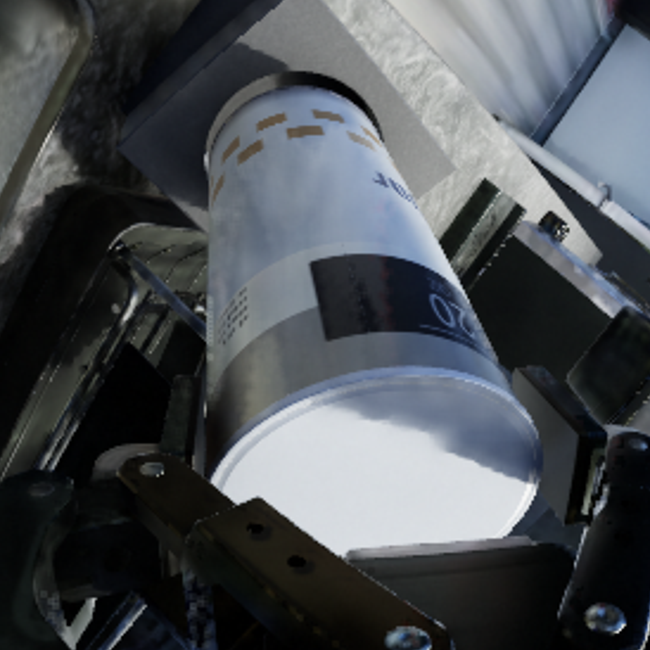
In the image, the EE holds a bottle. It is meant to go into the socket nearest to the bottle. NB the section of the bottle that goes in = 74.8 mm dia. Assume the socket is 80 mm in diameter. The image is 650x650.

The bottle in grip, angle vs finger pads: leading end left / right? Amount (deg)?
1 deg left
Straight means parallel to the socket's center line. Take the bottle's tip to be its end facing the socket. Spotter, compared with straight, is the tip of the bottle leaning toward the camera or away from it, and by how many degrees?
Toward the camera, 3°
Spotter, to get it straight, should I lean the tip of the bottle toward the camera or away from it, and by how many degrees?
Away from the camera, 3°
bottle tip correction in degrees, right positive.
-2
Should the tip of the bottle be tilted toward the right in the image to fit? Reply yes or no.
no
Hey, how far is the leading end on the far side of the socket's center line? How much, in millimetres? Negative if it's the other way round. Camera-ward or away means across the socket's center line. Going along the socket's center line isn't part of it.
-1
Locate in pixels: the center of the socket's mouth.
(296, 159)
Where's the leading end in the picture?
(296, 169)
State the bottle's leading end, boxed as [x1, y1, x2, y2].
[208, 85, 383, 245]
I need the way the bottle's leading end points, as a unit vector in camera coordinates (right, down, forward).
[-0.04, -0.60, 0.80]
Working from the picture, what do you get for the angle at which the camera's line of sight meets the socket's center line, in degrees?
21
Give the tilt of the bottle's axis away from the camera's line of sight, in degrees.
24
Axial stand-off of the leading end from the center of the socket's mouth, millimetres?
Hard to tell from this far: probably 0 to 22 mm. A closer look would settle it.
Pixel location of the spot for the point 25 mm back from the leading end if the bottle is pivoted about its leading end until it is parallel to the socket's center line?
(304, 191)
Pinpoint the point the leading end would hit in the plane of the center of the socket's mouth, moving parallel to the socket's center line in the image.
(293, 158)
